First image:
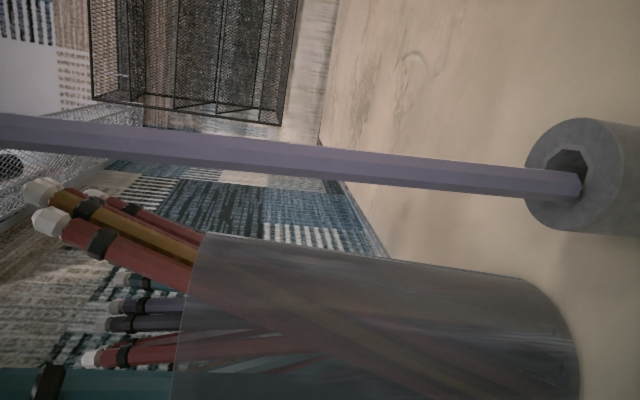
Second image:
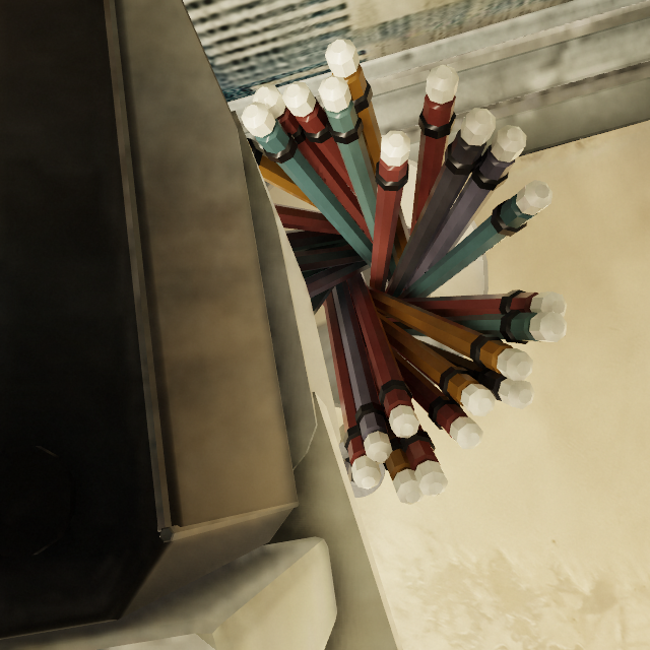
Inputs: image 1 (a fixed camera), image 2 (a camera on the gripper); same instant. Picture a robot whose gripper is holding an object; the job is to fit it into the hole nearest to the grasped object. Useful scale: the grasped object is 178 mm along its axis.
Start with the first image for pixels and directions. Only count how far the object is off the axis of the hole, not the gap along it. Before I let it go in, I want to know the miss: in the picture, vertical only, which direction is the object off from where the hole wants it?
Down
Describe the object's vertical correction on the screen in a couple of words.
Move it up
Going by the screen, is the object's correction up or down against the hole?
The correction is up on the screen.
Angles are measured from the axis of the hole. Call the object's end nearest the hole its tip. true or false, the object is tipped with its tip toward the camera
true
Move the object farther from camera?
Yes
